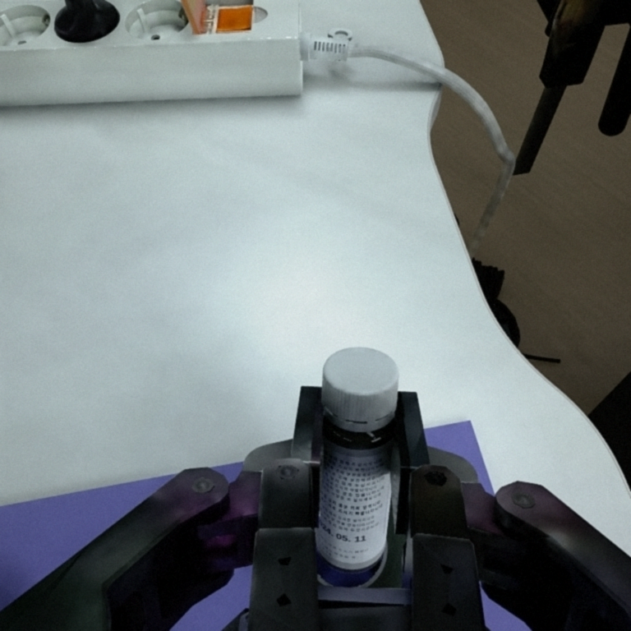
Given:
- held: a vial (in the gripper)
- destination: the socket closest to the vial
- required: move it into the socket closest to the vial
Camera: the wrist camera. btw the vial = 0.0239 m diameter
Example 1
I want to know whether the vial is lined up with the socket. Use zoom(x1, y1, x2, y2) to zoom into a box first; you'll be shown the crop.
zoom(170, 241, 560, 631)
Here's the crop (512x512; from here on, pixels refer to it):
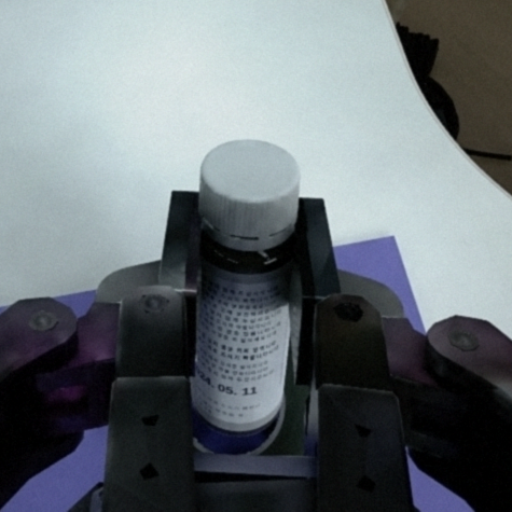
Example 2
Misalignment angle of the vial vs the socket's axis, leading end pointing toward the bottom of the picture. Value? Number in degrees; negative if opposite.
+26
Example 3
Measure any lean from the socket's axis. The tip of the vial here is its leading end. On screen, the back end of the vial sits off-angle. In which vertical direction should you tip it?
Down
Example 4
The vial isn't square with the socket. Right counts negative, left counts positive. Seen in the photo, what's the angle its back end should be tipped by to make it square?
3°
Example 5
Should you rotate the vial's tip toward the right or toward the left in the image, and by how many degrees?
Toward the right, 3°
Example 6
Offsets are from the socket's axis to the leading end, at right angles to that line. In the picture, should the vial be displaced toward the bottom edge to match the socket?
No
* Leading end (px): (236, 399)
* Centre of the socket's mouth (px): (230, 401)
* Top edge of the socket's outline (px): (229, 350)
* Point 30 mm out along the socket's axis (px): (230, 379)
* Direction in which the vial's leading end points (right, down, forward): [-0.01, 0.83, 0.56]
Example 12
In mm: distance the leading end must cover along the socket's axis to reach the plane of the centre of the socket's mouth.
Can't tell exactly from nearly end-on: about 0 to 16 mm. A look from the side would settle it.
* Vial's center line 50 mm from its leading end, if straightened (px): (238, 356)
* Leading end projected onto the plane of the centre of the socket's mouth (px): (236, 404)
